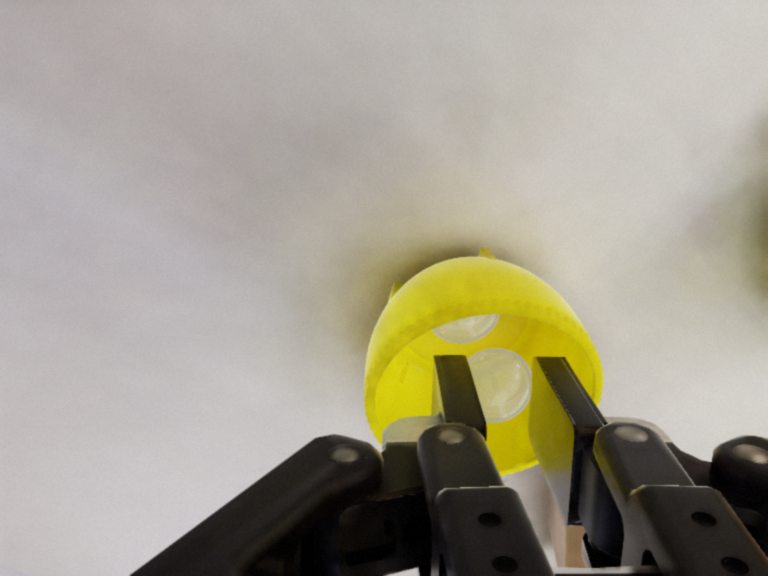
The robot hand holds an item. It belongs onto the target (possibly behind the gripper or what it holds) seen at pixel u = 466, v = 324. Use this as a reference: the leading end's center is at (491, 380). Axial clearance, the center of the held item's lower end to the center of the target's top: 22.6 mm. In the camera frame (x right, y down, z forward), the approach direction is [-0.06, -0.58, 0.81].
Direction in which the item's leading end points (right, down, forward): [-0.02, -0.45, 0.89]
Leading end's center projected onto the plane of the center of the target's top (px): (476, 322)
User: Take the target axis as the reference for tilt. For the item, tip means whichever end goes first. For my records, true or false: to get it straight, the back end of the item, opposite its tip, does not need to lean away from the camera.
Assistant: False
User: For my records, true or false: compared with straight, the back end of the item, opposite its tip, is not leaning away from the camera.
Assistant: True
